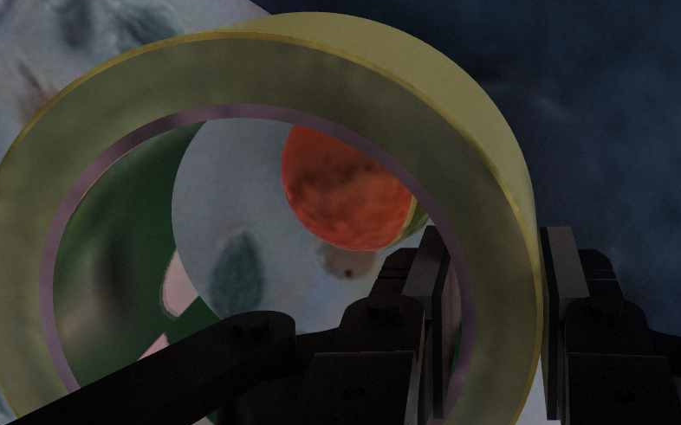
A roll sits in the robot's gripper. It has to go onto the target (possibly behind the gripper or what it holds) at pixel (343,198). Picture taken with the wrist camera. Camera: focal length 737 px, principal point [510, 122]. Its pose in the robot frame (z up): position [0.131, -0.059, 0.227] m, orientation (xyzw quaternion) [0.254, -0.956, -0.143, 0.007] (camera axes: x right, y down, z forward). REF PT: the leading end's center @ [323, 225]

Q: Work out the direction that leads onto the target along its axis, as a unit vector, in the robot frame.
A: [0.00, 0.00, -1.00]
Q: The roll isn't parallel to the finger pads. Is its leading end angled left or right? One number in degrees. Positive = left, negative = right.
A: 0
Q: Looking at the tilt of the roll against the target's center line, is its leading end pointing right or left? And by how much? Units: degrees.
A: 3° left
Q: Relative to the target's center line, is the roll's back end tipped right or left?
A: right
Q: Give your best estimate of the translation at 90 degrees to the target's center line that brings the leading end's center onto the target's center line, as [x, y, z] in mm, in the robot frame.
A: [0.0, 0.0, 0.0]
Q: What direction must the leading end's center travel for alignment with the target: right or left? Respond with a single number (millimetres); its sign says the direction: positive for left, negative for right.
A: 0.0
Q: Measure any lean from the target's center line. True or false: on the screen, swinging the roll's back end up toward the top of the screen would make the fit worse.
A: True
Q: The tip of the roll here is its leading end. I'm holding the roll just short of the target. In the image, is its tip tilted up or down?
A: Down
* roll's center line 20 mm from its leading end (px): [300, 257]
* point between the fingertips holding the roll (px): [498, 283]
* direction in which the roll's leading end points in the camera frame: [0.01, -0.22, 0.98]
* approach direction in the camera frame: [0.06, -0.28, 0.96]
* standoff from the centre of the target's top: 17.7 mm
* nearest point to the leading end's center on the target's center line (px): [323, 225]
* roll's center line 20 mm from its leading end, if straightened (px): [296, 263]
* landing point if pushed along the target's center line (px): [343, 198]
